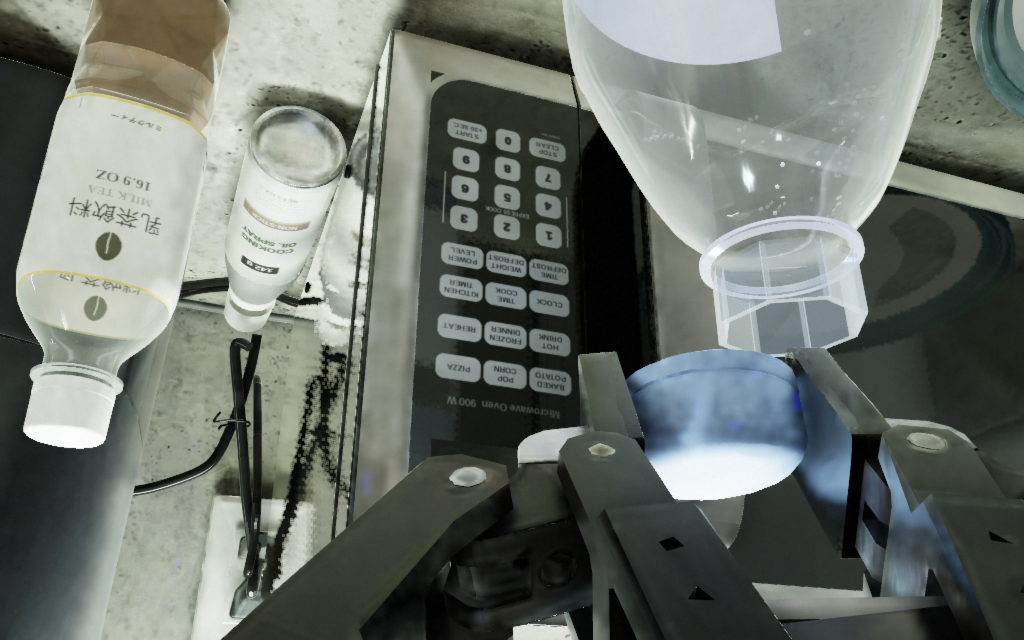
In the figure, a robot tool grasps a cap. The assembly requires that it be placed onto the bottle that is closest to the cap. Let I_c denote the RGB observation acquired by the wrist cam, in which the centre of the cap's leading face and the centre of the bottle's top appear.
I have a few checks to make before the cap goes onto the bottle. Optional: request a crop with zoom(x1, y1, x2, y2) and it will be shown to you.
zoom(450, 170, 920, 640)
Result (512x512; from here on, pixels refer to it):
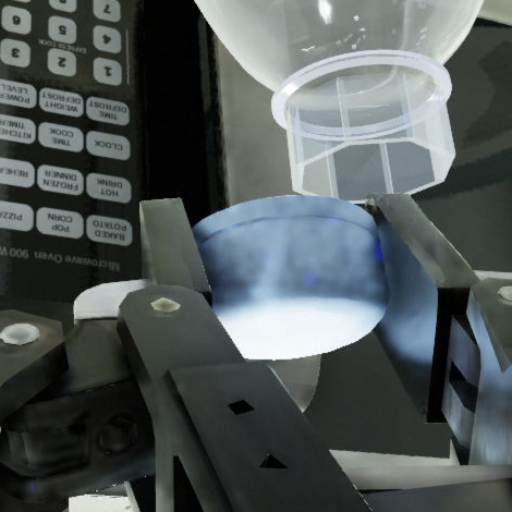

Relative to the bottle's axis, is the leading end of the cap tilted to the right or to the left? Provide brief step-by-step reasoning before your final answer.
Leading end at (276, 241)
10 mm back along its center line: (284, 296)
If it were straight, that would be at (281, 299)
The difference has a component of 3.7 px to the right
At about 6.3 px/mm, that's 3.7 / 6.3 = 0.6 mm
Its rear end leans asin(0.6 / 10) = 3° that way, so its leading end points to the left
Answer: Left

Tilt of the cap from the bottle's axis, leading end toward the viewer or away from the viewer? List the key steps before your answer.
If it were straight, the cap would be seen about 69° from end-on
It's seen about 63° from end-on
Its rear end leans 69 - 63 = 6° toward the viewer, so its leading end points away from the viewer
Answer: Away

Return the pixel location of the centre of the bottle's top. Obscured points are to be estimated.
(371, 174)

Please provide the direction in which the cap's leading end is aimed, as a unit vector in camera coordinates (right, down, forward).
[-0.02, -0.85, 0.53]

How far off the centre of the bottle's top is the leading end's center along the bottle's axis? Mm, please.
10.8 mm
